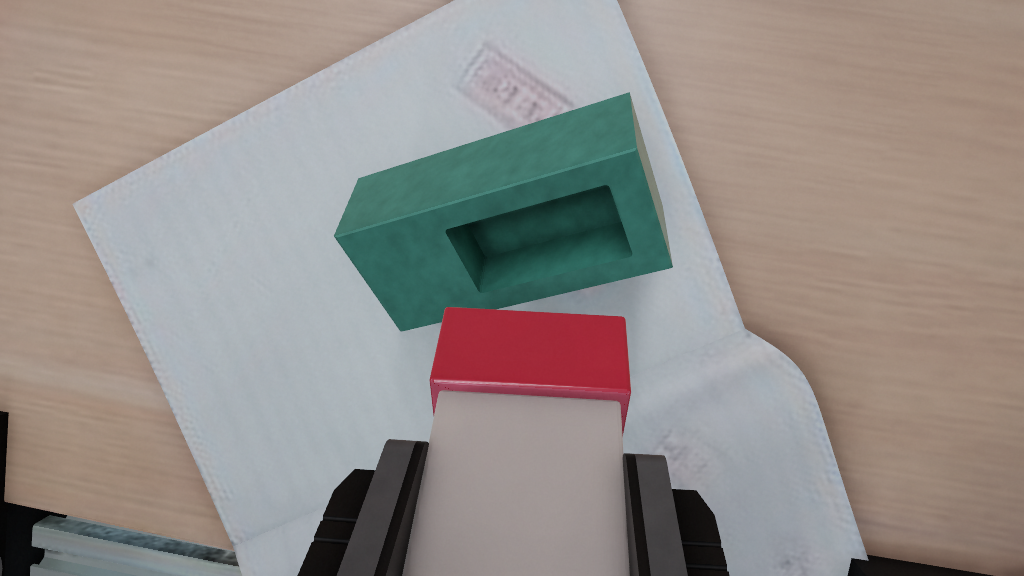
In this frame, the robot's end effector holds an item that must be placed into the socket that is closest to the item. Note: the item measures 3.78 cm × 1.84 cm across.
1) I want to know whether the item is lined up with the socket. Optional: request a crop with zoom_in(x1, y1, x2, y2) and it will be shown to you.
zoom_in(260, 6, 830, 576)
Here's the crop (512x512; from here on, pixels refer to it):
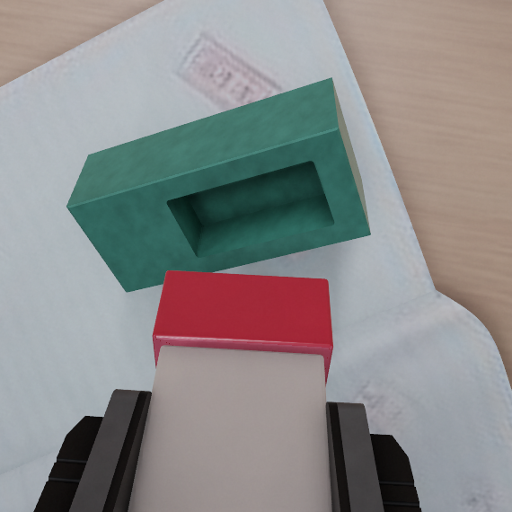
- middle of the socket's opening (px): (250,213)
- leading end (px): (245,300)
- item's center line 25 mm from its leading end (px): (239,385)
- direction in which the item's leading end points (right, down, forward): [0.07, -0.66, 0.75]
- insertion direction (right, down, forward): [0.07, -0.67, 0.74]
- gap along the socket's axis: 31.1 mm
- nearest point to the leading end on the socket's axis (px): (245,294)
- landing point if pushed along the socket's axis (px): (250,219)

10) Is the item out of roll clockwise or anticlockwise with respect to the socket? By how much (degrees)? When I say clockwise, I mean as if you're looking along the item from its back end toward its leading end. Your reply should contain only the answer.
22 degrees clockwise

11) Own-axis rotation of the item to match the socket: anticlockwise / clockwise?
anticlockwise

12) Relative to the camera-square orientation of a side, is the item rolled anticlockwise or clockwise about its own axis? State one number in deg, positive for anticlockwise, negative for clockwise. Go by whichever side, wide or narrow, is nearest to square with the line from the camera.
+1

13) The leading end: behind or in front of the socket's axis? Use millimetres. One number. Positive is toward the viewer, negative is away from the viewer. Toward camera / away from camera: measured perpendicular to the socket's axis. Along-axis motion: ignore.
-2.3

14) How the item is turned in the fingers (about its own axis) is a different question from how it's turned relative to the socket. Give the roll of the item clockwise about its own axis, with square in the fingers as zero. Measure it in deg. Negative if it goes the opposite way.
+1
